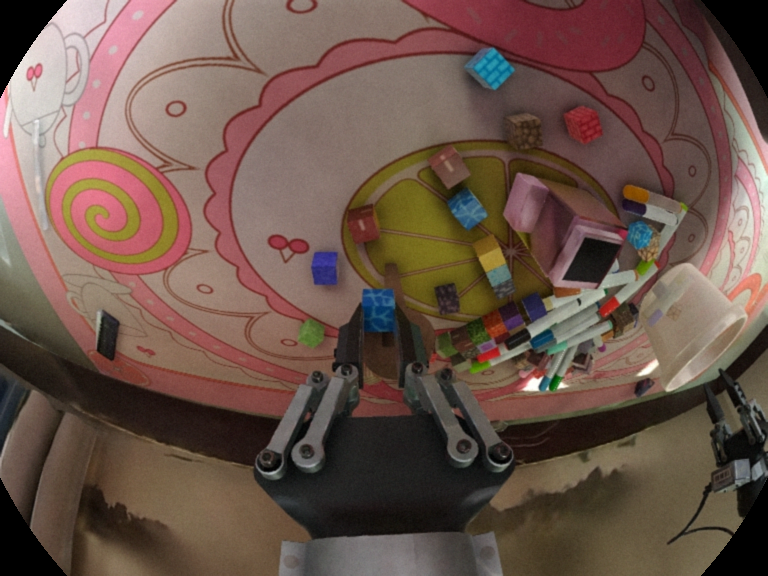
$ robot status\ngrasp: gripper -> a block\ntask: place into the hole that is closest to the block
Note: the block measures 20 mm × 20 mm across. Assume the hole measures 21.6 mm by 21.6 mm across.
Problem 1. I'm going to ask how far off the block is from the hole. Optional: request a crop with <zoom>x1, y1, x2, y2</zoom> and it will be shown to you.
<zoom>290, 230, 420, 360</zoom>
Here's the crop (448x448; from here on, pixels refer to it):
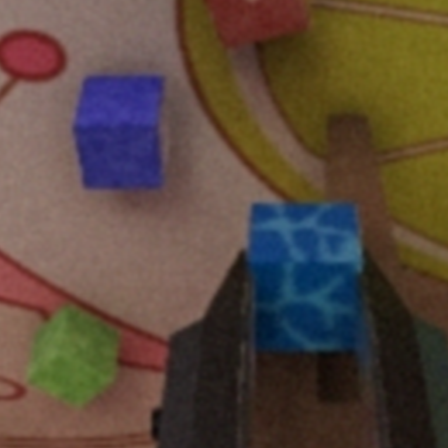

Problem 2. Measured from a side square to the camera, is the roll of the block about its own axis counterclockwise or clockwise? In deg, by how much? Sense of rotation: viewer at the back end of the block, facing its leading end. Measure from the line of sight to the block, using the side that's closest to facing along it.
counterclockwise, 1°

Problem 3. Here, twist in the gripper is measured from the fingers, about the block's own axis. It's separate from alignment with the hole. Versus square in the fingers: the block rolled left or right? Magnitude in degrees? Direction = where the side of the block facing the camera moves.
left, 1°

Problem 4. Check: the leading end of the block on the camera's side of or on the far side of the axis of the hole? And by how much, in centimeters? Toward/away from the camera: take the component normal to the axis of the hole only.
far side, 0.1 cm

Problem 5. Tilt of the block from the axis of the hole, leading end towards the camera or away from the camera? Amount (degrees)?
towards, 11°

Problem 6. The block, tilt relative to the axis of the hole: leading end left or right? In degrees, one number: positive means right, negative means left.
+1

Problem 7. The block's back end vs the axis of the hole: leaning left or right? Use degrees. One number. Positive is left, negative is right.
+1

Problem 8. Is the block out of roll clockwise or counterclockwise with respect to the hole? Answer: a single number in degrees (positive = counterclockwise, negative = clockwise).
-1

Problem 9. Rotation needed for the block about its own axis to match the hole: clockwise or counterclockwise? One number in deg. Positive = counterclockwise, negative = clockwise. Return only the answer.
+1

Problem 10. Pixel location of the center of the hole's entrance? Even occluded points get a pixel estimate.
(371, 357)

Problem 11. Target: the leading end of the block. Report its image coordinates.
(303, 318)

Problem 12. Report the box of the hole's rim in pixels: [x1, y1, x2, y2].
[314, 315, 431, 403]

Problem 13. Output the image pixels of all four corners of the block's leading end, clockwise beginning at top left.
(252, 287), (353, 286), (359, 351), (249, 352)

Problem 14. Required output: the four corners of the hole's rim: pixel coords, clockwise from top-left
(314, 317), (419, 315), (431, 400), (318, 403)

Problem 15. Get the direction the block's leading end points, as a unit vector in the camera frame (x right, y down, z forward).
[-0.02, 0.85, 0.53]

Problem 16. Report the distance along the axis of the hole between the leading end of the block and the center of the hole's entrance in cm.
1.0 cm

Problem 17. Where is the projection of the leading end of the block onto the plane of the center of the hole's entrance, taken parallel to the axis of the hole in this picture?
(303, 349)

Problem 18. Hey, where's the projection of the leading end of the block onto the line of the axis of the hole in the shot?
(374, 326)
